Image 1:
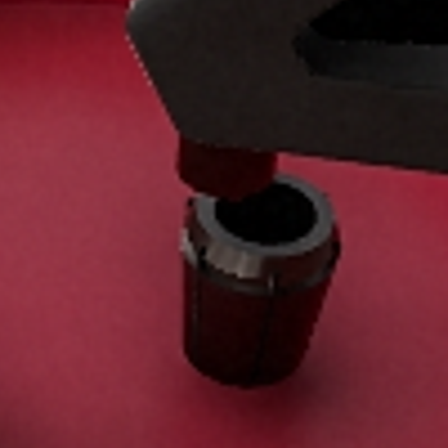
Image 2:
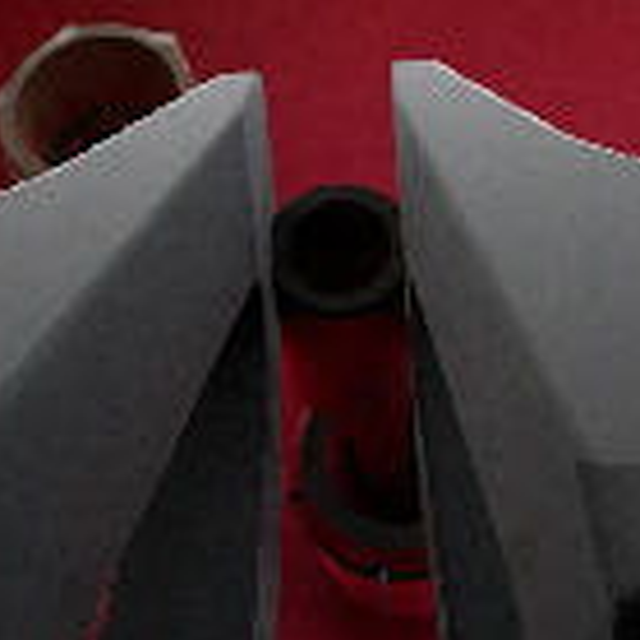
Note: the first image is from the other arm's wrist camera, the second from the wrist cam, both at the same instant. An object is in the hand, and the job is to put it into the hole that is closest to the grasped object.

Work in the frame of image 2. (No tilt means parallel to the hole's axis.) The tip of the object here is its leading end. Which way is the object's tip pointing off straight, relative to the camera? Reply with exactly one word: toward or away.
toward
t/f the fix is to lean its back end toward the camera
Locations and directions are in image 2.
true
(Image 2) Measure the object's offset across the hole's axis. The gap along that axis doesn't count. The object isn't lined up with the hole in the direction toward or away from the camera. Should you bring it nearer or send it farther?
Nearer
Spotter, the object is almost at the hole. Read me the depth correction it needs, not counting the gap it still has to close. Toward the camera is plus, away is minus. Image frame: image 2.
+4 mm
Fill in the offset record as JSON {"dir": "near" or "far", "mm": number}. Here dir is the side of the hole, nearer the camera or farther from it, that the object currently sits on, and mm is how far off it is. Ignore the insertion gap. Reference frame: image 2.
{"dir": "far", "mm": 4}
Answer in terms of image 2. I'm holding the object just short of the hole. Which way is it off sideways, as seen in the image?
Left.
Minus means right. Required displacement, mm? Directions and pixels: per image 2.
-2 mm
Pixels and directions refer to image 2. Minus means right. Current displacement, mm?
2 mm
